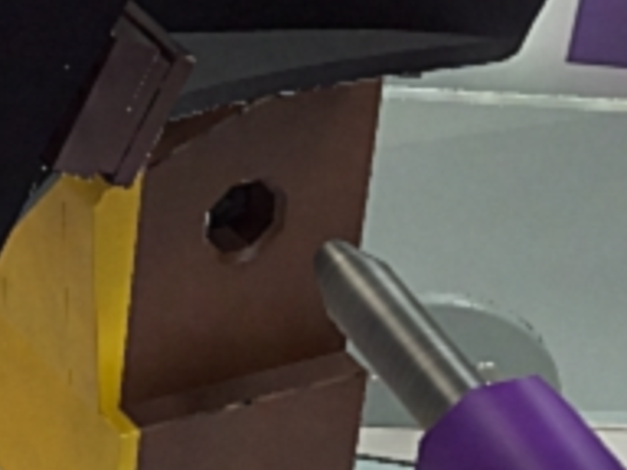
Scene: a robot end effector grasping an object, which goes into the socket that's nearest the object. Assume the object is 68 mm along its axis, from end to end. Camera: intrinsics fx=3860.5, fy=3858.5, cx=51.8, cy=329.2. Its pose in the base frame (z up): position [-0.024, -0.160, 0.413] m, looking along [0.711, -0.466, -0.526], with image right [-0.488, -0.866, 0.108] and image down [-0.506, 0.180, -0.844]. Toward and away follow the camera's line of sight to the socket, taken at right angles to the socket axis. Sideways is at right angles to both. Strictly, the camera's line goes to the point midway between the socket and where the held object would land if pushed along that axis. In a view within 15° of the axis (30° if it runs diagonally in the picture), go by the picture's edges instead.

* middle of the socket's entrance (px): (244, 220)
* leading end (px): (329, 254)
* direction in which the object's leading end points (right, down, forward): [-0.41, -0.57, 0.72]
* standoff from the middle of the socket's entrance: 11.2 mm
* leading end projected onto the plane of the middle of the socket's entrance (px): (264, 195)
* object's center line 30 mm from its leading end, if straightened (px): (517, 428)

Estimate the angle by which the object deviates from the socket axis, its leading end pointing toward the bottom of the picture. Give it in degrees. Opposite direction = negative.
-6

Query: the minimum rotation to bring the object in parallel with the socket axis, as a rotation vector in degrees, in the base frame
[0, 3, 5]

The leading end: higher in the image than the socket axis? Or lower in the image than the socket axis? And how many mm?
higher, 3.0 mm

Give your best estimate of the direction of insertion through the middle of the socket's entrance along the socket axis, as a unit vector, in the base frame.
[1.00, 0.00, 0.00]

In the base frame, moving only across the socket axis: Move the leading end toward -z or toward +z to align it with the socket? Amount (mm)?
-z, 2.4 mm

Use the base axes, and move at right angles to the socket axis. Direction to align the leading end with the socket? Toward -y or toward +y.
+y

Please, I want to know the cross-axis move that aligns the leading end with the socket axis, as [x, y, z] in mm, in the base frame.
[0.0, 1.8, -2.4]
